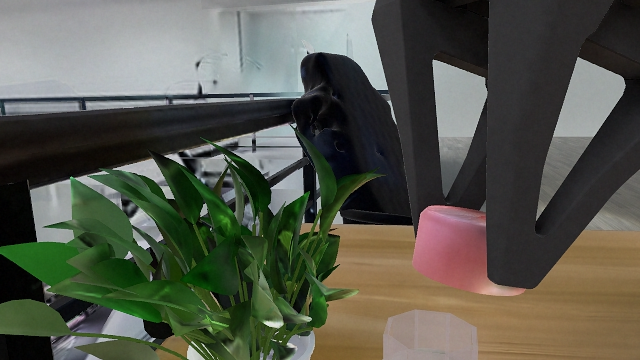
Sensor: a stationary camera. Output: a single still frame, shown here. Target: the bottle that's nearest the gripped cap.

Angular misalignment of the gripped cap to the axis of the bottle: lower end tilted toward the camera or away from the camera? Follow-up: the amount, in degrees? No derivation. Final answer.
5.7° toward
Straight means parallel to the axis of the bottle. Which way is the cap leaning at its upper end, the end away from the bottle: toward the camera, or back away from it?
Back away from it
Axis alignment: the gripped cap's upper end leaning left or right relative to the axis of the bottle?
Right
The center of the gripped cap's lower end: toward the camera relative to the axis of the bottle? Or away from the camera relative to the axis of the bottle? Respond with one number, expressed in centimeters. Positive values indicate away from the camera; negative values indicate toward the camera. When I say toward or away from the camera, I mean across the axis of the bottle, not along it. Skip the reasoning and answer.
1.0
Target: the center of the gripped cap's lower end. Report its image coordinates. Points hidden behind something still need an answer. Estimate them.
[466, 274]
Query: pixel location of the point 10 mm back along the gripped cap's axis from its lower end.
[473, 241]
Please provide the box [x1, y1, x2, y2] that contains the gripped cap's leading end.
[412, 256, 524, 295]
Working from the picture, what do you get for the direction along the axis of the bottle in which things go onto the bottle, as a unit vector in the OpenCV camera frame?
[0.02, 0.98, 0.18]
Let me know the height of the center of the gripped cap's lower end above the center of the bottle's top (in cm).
1.4
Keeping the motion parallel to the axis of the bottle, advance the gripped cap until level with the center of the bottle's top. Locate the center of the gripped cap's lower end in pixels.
[465, 319]
